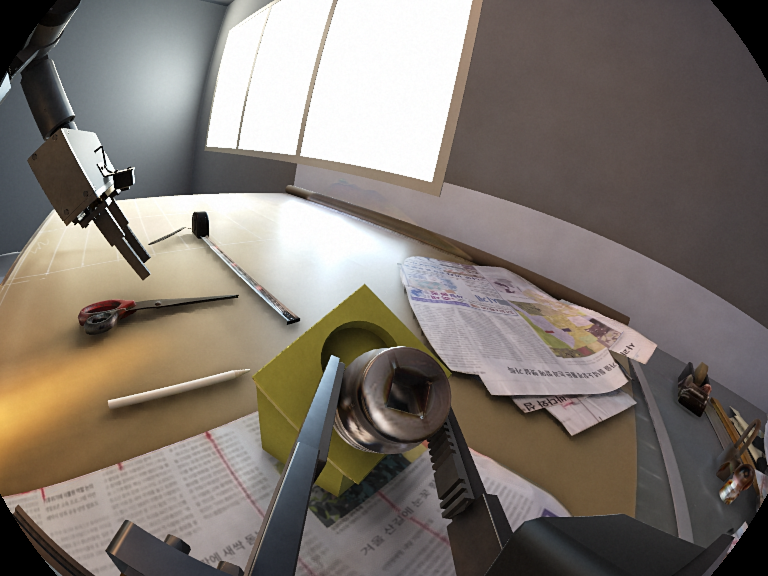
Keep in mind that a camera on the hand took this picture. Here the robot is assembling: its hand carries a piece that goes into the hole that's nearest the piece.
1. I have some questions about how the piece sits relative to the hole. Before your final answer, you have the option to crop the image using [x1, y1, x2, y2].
[220, 256, 540, 576]
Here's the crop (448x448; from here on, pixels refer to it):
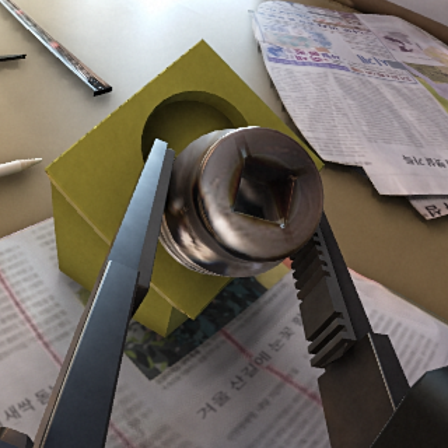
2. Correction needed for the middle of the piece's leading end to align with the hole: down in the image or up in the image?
up
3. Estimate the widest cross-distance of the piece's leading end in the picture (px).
130 px
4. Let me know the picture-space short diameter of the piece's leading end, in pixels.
123 px
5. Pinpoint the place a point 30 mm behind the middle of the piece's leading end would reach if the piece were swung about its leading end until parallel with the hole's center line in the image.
(252, 201)
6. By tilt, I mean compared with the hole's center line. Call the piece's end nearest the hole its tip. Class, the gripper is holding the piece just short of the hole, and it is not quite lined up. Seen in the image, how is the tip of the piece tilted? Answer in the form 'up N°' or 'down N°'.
down 2°
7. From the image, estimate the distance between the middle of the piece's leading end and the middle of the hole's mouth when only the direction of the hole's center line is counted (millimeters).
18.8 mm
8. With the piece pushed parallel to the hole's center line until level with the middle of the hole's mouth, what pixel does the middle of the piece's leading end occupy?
(200, 213)
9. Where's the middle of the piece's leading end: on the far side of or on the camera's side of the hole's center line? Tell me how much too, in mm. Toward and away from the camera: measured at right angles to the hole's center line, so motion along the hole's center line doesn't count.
camera's side, 12.0 mm
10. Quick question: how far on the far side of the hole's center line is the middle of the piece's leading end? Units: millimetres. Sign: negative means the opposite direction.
-12.0
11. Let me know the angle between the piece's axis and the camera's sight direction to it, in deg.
19°
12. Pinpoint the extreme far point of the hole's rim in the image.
(248, 123)
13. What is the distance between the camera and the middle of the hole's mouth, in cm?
16.1 cm
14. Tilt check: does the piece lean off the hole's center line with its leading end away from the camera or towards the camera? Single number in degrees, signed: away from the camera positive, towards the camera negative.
-1
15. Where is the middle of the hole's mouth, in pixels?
(200, 146)
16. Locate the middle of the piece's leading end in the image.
(216, 210)
